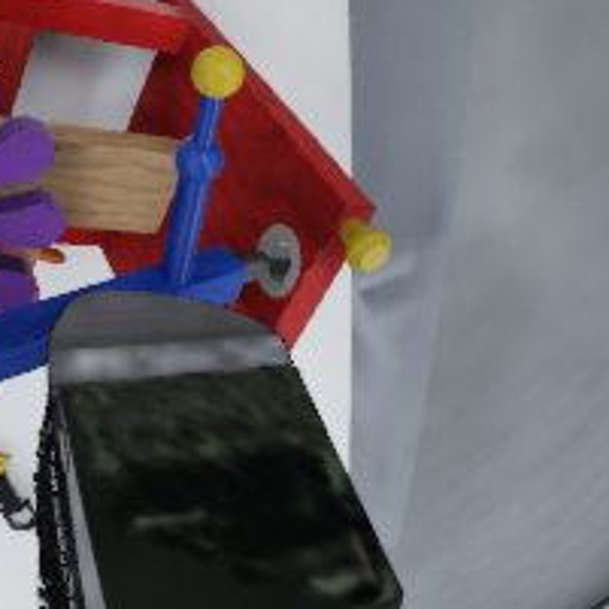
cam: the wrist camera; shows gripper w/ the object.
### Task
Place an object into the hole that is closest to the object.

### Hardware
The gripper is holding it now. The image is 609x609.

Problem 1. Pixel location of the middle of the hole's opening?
(278, 261)
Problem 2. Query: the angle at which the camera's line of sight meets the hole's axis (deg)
53 degrees
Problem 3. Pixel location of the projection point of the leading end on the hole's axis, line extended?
(263, 260)
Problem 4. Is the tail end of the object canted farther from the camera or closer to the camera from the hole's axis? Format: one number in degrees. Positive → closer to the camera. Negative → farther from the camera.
2
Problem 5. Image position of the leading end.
(263, 260)
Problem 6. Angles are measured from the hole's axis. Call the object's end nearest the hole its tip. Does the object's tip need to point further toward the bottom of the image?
Yes
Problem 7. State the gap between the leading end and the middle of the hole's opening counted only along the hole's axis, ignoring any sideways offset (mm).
3.9 mm
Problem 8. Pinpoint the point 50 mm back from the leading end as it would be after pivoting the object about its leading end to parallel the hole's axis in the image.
(23, 248)
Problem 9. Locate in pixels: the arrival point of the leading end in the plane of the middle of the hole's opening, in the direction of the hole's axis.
(279, 261)
